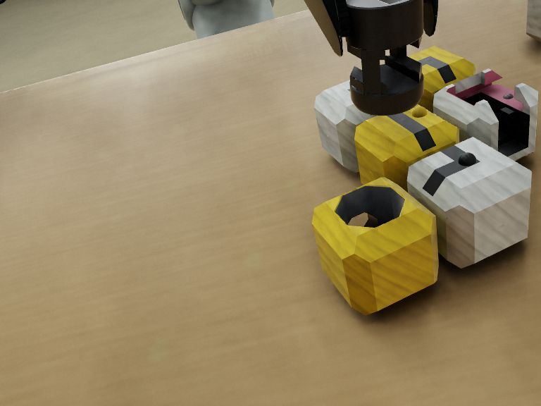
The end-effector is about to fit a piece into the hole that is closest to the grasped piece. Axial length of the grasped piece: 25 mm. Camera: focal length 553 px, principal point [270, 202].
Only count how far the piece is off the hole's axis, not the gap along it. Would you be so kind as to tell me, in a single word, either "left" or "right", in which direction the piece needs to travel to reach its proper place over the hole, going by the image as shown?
left
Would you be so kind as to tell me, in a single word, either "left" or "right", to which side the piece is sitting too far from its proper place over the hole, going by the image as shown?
right
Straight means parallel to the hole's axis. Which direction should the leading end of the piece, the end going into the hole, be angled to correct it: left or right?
right
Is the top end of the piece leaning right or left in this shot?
Right.
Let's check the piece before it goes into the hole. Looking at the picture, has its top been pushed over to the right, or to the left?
Right
